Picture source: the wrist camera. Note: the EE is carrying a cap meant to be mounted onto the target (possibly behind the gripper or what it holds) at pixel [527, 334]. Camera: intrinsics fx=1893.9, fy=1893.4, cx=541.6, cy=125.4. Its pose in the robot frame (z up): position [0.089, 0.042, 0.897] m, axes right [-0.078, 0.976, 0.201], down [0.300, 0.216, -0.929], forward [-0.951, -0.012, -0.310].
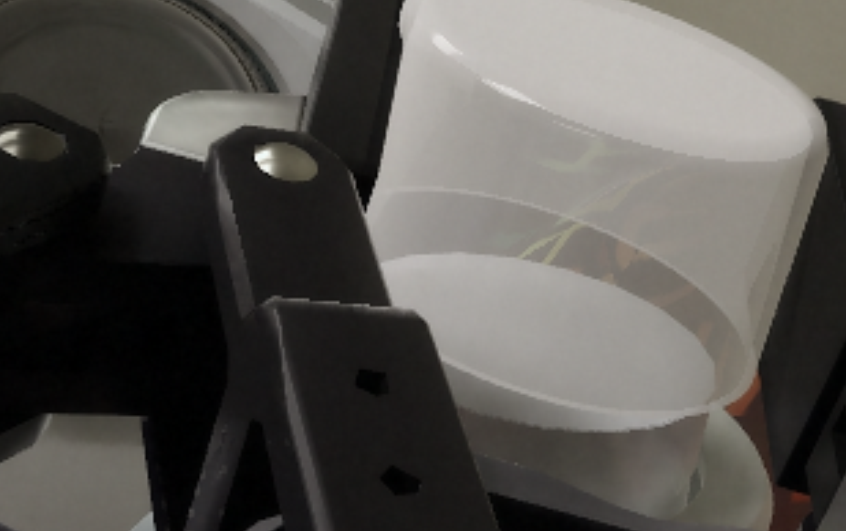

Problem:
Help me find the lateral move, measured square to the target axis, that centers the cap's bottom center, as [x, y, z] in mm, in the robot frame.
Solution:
[-4.0, -0.5, 0.0]

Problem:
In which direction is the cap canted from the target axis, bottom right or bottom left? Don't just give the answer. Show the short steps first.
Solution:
Bottom at (541, 293)
20 mm back along its center line: (602, 114)
If it were straight, that would be at (582, 108)
The difference has a component of 21.0 px right
At about 10.28 px/mm, that's 21.0 / 10.28 = 2.0 mm
Its top leans asin(2.0 / 20) = 6° that way, so its bottom points left
Answer: Left

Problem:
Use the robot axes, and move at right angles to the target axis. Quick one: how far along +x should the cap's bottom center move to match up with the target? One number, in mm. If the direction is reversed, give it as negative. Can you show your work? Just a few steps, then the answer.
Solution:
Move right ≈ -0.5 mm, along [0.01, 1.00, 0.00]
Move to the far side ≈ 4.0 mm, along [-1.00, 0.01, 0.00]
x: -0.5 × 0.01 + 4.0 × -1.0 = -4.0 mm
Answer: -4.0

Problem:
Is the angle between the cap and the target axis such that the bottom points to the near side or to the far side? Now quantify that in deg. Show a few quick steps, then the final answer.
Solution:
Bottom at (541, 293)
20 mm back along its center line: (602, 114)
If it were straight, that would be at (582, 108)
The difference has a component of 0.4 px to the near side
At about 3.05 px/mm, that's 0.4 / 3.05 = 0.1 mm
Its top leans asin(0.1 / 20) = 0° that way
Answer: 0°

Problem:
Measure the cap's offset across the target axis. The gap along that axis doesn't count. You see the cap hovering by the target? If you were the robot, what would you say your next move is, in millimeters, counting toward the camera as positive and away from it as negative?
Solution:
-4.0 mm
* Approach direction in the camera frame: [-0.20, 0.93, 0.31]
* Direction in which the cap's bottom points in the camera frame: [-0.30, 0.90, 0.32]
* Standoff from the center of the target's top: 6.5 mm
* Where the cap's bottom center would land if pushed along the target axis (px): (528, 350)
